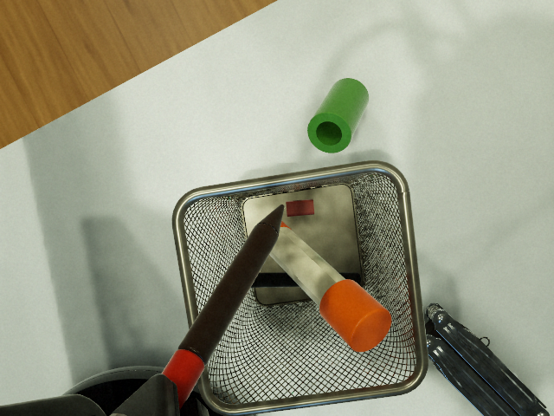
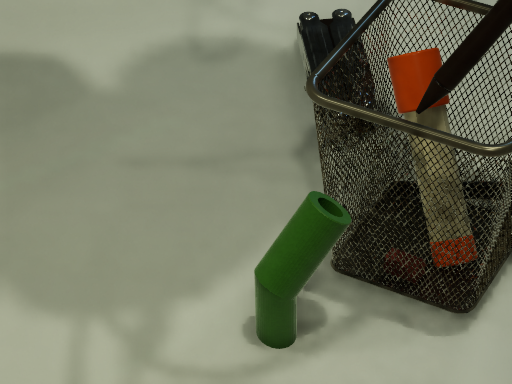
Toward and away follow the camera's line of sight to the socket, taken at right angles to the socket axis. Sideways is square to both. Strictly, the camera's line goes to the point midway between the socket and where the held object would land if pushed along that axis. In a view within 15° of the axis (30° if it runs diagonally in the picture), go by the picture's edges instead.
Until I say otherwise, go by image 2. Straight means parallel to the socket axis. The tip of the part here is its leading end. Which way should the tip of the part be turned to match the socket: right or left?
Right
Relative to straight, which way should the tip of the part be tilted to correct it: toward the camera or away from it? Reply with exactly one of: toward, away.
away
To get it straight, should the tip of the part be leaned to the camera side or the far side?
Lean it 3° to the far side.
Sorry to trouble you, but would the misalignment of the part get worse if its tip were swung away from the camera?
No
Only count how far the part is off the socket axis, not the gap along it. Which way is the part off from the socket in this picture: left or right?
right
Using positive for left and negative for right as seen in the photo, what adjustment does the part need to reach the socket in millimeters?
+6 mm
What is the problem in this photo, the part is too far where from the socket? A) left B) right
B
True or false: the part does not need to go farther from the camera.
True
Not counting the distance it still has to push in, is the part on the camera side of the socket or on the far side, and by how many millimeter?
On the far side, 3 mm.
